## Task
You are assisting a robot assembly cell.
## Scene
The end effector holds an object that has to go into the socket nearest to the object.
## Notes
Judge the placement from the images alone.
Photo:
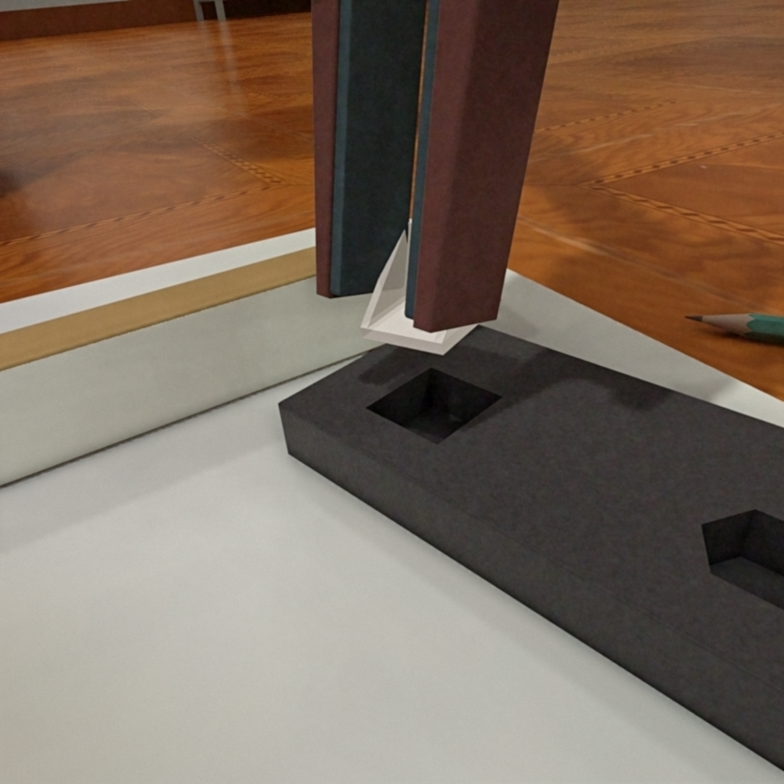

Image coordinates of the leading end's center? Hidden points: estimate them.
(428,323)
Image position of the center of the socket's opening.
(433,402)
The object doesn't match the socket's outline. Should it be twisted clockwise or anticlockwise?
clockwise
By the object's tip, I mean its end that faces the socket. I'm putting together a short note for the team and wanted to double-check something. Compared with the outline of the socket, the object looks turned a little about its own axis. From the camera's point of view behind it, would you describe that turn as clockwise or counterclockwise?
Counterclockwise
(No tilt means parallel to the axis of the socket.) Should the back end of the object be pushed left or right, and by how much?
Right, 4°
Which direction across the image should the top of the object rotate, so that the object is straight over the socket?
Right
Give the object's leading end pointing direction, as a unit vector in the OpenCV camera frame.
[0.14, 0.84, 0.52]
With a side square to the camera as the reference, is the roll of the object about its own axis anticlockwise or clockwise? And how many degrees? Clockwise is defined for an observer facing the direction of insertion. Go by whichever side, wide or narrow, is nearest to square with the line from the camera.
36° clockwise
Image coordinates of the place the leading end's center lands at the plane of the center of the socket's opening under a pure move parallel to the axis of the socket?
(431,386)
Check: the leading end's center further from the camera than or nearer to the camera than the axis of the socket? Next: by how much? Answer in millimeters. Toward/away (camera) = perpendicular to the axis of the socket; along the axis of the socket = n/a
6.8 mm further
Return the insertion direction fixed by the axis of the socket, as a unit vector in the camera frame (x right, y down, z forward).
[0.07, 0.84, 0.54]
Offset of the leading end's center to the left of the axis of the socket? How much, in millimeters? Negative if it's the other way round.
0.3
